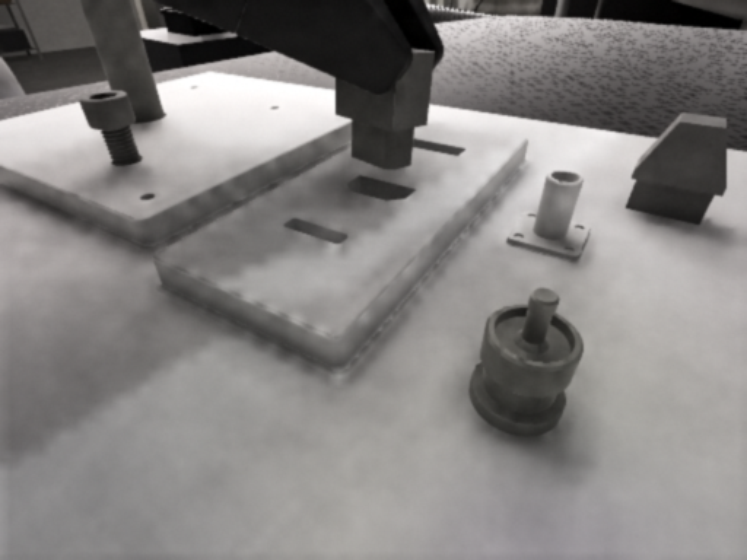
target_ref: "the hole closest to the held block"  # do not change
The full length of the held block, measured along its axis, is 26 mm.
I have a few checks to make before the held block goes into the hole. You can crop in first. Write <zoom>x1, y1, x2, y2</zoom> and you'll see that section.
<zoom>270, 80, 430, 240</zoom>
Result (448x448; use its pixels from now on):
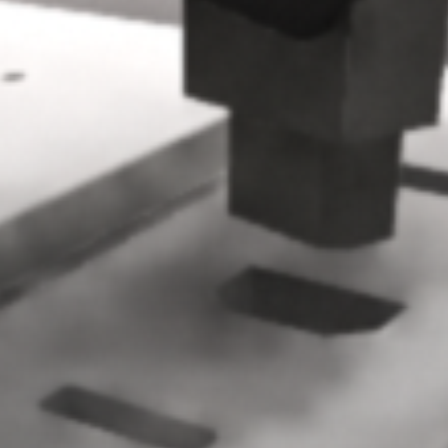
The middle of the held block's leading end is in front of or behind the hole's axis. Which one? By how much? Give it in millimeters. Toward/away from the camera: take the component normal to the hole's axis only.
behind, 0.4 mm
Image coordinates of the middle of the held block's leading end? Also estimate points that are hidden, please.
(302, 222)
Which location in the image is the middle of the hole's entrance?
(302, 301)
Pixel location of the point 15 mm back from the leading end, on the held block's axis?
(310, 54)
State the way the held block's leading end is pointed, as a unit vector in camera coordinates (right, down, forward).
[-0.04, 0.84, 0.55]
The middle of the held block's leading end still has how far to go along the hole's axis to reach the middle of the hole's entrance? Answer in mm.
7.9 mm
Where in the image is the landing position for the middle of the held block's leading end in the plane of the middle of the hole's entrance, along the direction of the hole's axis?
(302, 300)
